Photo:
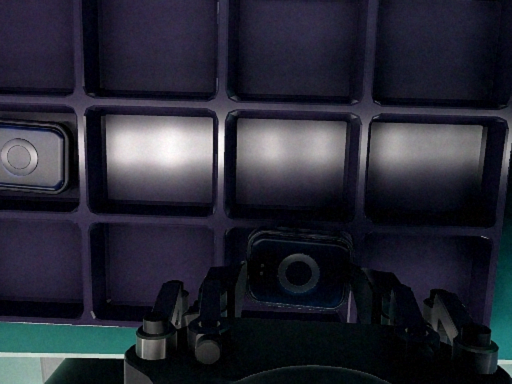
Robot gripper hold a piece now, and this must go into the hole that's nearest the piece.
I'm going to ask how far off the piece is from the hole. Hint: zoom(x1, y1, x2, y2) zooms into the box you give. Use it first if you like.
zoom(190, 114, 460, 384)
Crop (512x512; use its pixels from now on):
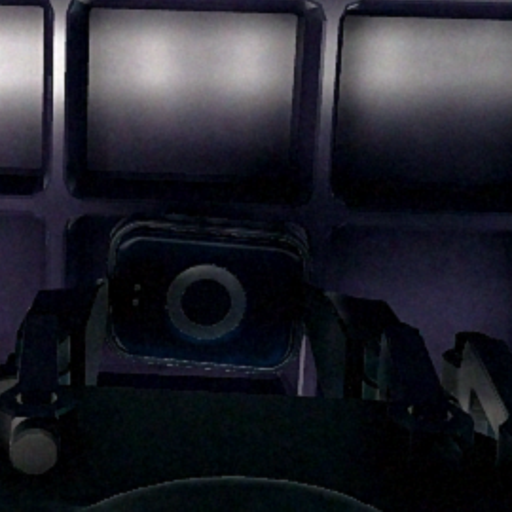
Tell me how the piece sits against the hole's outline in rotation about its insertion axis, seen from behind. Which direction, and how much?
Clockwise, 3 degrees
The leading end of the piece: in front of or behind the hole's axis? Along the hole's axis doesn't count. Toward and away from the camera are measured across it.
In front
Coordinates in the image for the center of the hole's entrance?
[183, 314]
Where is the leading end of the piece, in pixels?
[204, 286]
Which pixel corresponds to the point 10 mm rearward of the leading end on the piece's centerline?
[205, 301]
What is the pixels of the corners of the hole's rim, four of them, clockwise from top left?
[64, 213], [311, 222], [298, 413], [60, 403]
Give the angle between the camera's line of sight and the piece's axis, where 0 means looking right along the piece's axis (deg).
22°
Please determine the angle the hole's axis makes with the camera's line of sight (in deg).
21°
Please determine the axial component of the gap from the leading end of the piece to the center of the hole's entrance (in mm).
15.0 mm
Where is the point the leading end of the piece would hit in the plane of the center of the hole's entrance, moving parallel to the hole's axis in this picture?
[201, 269]
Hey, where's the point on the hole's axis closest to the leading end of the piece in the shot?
[185, 335]
